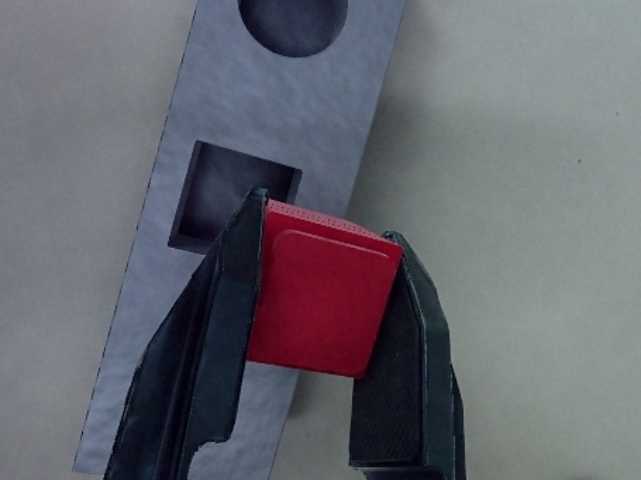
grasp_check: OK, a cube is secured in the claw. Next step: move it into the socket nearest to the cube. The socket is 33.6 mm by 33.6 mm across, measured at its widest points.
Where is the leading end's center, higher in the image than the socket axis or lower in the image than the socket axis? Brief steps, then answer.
Leading end at [286, 259], socket at [236, 207]
Gap along the axis ≈ 11.9 mm
Pushed straight in, it lands at [283, 251]
Its miss has a component of 45.6 px toward the bottom of the picture
Scale that way ≈ 3.15 px/mm
Offset = 45.6 / 3.15 = 14.5 mm
Answer: Lower

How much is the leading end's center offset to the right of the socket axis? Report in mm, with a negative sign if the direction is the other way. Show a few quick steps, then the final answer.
Leading end at [286, 259], socket at [236, 207]
Gap along the axis ≈ 11.9 mm
Pushed straight in, it lands at [283, 251]
Its miss has a component of 46.2 px to the right
Scale that way ≈ 3.24 px/mm
Offset = 46.2 / 3.24 = 14.3 mm
Answer: 14.3

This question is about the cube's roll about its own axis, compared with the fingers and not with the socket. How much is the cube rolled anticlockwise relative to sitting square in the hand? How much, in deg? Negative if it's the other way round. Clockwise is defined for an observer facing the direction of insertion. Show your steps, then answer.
Across its leading end, its midline runs from [271, 311] to [302, 208]
Square in the fingers, that would run from [269, 311] to [304, 208]
So it's rolled about 2° anticlockwise
Answer: 2

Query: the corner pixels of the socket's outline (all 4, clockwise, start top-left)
[195, 139], [303, 170], [274, 271], [166, 246]

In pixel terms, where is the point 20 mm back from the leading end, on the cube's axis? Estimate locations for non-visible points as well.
[301, 278]

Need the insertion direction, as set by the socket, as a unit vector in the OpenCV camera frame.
[-0.21, -0.11, 0.97]

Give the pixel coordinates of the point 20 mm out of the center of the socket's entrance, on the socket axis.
[235, 216]

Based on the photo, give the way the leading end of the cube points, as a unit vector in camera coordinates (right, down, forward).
[-0.30, -0.12, 0.95]
